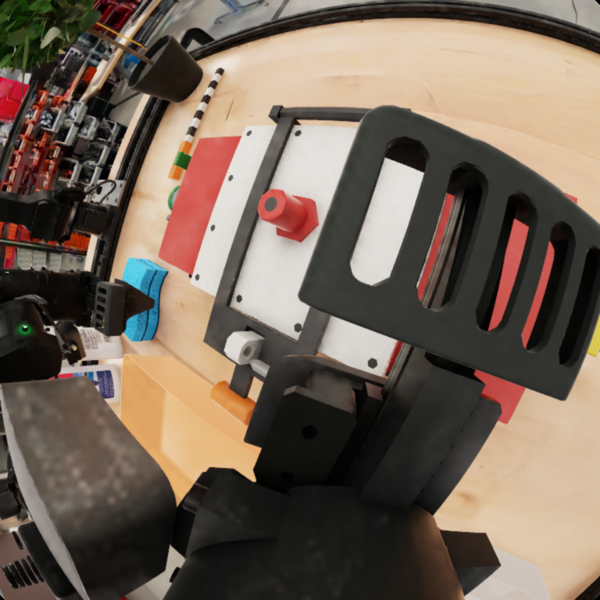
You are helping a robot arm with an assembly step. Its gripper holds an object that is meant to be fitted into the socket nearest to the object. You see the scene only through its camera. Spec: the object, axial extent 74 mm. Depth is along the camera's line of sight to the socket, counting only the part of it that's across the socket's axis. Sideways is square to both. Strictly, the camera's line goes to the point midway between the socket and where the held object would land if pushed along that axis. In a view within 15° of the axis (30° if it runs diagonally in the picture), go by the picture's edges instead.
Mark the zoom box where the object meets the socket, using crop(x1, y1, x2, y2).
crop(200, 300, 300, 400)
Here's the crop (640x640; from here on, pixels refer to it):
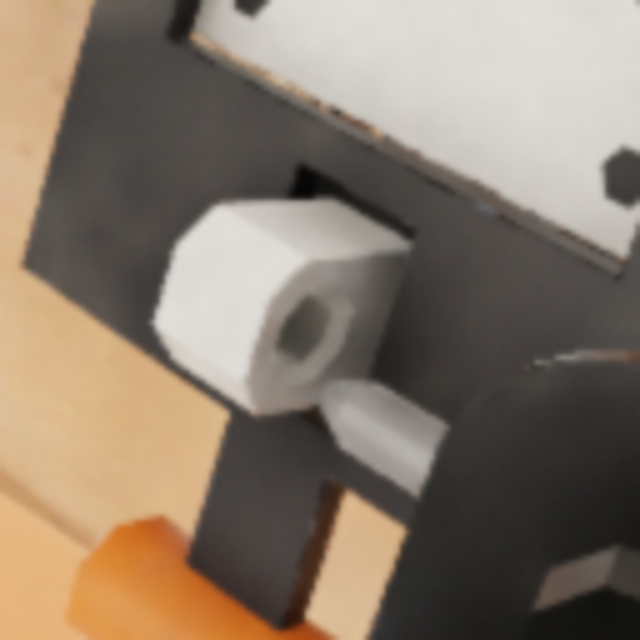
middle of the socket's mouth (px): (312, 335)
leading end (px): (326, 394)
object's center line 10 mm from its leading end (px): (410, 446)
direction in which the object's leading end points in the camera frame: [-0.80, -0.34, 0.49]
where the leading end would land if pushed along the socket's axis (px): (280, 365)
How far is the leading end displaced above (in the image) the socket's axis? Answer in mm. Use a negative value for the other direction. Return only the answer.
-4
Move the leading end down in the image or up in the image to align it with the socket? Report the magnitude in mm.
up, 4 mm
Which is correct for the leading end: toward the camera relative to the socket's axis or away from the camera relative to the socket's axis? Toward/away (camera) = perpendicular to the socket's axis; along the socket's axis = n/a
toward
